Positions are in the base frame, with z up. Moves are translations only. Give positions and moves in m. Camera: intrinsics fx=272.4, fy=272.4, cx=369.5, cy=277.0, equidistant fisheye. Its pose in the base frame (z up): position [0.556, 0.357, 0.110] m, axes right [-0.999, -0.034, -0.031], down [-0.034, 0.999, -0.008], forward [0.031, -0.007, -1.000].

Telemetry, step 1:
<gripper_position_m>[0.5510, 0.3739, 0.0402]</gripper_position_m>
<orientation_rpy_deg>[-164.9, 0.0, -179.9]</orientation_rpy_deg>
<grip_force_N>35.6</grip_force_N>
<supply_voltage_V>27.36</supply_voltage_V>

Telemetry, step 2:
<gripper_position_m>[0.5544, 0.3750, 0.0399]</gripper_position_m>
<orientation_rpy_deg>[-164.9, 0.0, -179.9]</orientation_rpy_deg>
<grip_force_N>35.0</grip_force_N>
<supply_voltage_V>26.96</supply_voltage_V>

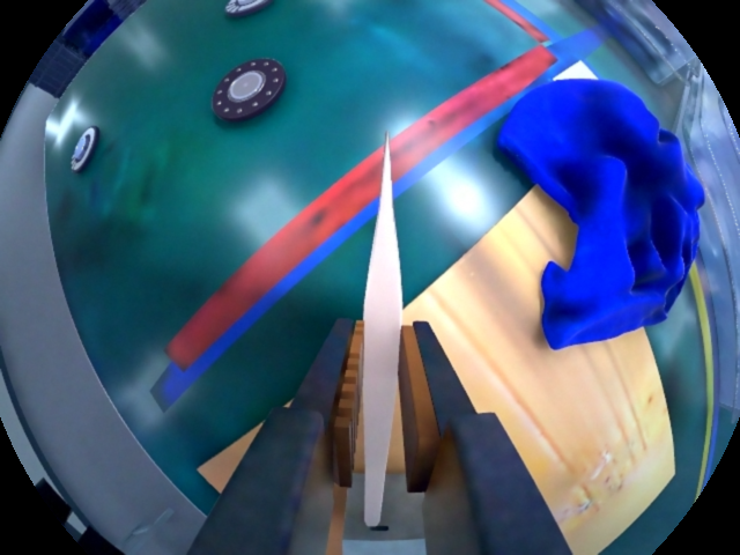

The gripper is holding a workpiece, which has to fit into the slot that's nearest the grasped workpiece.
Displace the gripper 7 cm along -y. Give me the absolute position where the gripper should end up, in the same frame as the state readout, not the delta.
[0.5544, 0.3050, 0.0399]
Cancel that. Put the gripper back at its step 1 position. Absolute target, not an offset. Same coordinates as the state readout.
[0.5510, 0.3739, 0.0402]
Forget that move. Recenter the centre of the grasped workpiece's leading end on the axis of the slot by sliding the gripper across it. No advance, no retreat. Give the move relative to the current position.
[-0.0027, 0.0000, 0.0005]
